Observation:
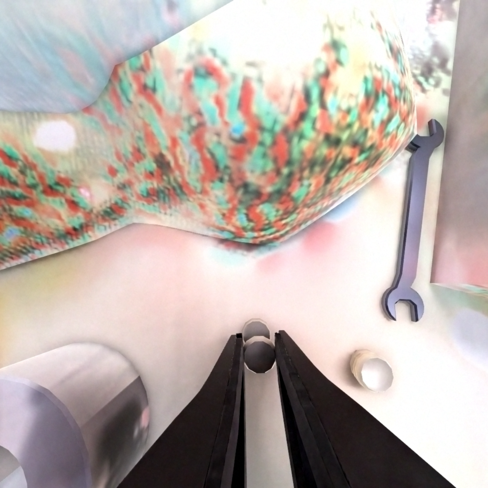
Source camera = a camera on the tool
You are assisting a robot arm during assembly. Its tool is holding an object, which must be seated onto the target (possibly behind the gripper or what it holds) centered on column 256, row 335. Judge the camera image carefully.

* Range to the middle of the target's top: 11.3 cm
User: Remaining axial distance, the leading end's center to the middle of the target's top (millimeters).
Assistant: Hard to tell from nearly end-on: probably 1 to 13 mm. A look from the side would settle it.
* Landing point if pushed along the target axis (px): (258, 346)
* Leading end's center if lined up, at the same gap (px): (257, 340)
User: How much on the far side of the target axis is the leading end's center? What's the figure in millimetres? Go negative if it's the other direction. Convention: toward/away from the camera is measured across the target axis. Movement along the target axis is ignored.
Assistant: 5.4
